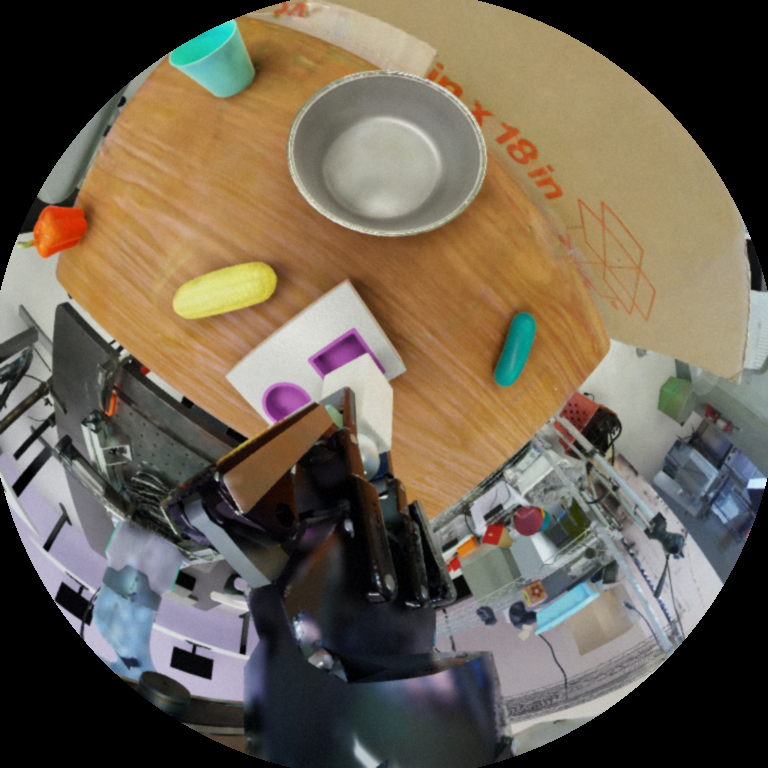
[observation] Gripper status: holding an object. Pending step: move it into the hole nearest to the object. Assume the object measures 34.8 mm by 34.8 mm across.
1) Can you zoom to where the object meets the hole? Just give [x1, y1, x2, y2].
[290, 300, 430, 440]
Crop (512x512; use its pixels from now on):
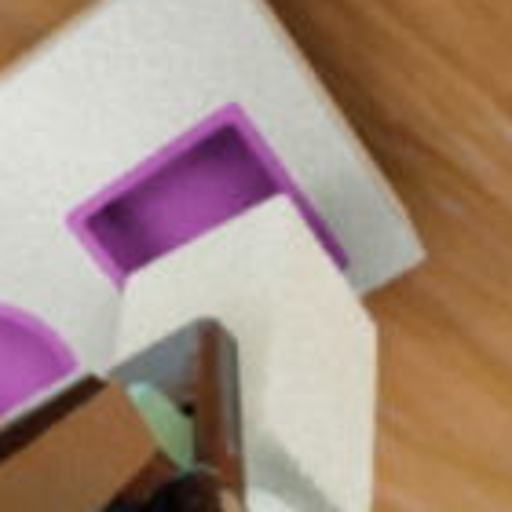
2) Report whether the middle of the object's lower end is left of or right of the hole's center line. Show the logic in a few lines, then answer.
Leading end at (253,302), hole at (207,241)
Gap along the axis ≈ 16.1 mm
Pushed straight in, it lands at (251,266)
Its miss has a component of 42.8 px right
Scale that way ≈ 5.0 px/mm
Offset = 42.8 / 5.0 = 8.6 mm
So: right
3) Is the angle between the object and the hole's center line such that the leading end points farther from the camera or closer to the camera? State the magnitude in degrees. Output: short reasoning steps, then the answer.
Leading end at (253,302)
30 mm back along its center line: (245,407)
If it were straight, that would be at (259,386)
The difference has a component of 20.9 px farther from the camera
At about 5.25 px/mm, that's 20.9 / 5.25 = 4.0 mm
Its tail end leans asin(4.0 / 30) = 8° that way, so its leading end points closer to the camera
So: closer, 8°
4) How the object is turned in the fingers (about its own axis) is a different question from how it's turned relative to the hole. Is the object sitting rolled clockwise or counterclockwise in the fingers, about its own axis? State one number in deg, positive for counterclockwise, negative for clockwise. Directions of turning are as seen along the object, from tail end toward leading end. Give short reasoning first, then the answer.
Across its leading end, its midline runs from (177,340) to (334,262)
Square in the fingers, that would run from (178,341) to (333,261)
So it's rolled about 1° clockwise
So: -1
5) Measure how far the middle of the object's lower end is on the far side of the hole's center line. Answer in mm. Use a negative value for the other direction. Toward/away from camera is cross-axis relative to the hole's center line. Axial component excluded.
5.7
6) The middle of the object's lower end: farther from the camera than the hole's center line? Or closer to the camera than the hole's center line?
farther
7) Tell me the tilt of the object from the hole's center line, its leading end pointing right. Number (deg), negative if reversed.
5
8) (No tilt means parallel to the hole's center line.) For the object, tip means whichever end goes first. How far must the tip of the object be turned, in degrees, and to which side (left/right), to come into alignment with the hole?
5 degrees, left
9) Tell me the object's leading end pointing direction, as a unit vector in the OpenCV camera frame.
[-0.03, -0.57, 0.82]
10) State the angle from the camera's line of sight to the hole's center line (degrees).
23°
